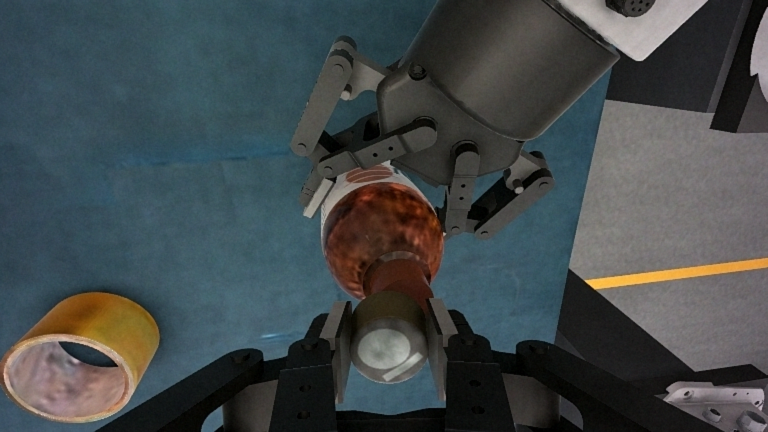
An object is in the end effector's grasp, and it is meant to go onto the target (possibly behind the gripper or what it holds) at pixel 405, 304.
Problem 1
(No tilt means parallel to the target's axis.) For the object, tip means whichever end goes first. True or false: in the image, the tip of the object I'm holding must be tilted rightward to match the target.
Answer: False

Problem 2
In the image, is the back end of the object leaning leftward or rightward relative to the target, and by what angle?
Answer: Leftward, 7°

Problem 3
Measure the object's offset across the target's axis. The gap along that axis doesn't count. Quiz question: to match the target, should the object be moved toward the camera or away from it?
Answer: Toward it

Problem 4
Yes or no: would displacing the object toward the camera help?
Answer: Yes

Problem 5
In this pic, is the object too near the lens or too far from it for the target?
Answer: Too far

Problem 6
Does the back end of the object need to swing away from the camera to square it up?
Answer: Yes

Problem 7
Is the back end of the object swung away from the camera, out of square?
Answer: No

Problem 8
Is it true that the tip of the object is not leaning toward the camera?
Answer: Yes

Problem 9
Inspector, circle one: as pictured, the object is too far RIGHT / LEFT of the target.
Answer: Left

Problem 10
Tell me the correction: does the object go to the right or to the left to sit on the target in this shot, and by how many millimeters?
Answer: To the right, 9.1 millimeters
